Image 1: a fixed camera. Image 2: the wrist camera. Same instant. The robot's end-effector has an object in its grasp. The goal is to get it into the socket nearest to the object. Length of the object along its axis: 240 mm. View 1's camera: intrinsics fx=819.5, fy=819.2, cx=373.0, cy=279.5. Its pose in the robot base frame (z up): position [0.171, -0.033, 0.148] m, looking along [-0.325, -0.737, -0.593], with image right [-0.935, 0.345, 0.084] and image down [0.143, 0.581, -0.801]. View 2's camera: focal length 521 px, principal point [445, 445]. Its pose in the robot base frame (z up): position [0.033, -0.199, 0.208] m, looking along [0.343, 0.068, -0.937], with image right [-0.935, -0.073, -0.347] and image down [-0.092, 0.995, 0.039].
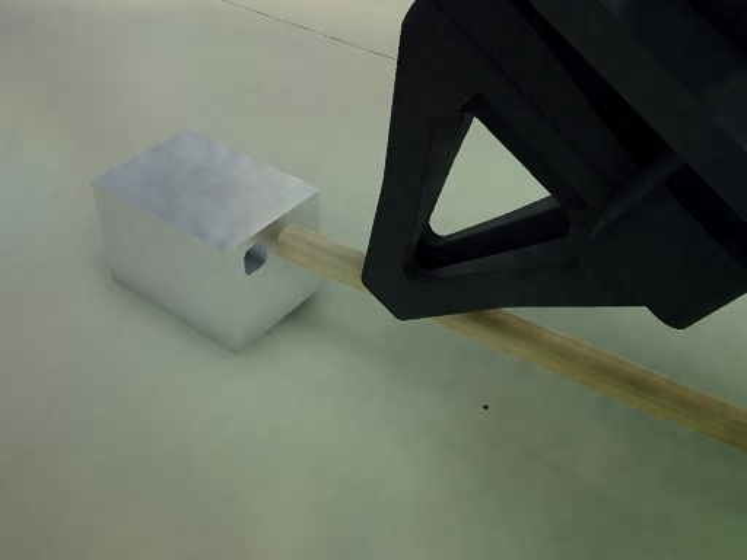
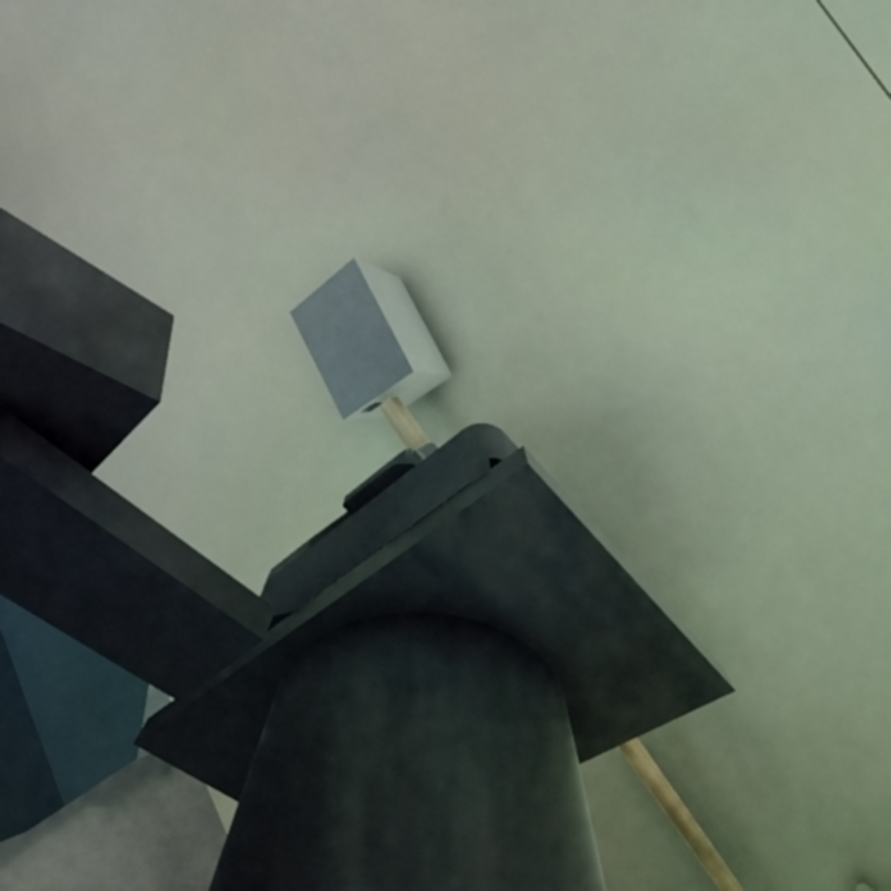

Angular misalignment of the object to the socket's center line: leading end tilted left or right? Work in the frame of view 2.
left

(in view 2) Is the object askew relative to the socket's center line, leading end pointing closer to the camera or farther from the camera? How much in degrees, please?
1° farther

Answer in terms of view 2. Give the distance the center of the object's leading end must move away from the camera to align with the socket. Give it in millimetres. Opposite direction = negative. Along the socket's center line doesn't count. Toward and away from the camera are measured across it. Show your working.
View 2: leading end at [387, 401], socket at [371, 407]
View 1: leading end at [284, 239], socket at [255, 257]
Let g be the gap along the axis, d the offset away from view 2's camera, and s the offset to the right in view 2
s ≈ 6.4 mm
In view 2 it looks 0.8 mm out along the axis: 0.97 g + 0.26 d = 0.8
In view 1 it looks -7.5 mm across the axis (down is positive): 0.94 d - 0.35 s = -7.5
Solving: g = 2.3 mm, d = -5.6 mm
So: 5.6
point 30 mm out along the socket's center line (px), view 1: [350, 307]
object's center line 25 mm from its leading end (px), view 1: [370, 275]
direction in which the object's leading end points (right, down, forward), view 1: [-0.87, -0.37, 0.32]
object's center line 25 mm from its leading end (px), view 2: [425, 455]
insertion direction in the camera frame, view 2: [-0.46, -0.88, 0.13]
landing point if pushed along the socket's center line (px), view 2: [385, 396]
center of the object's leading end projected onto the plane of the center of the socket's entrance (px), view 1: [277, 235]
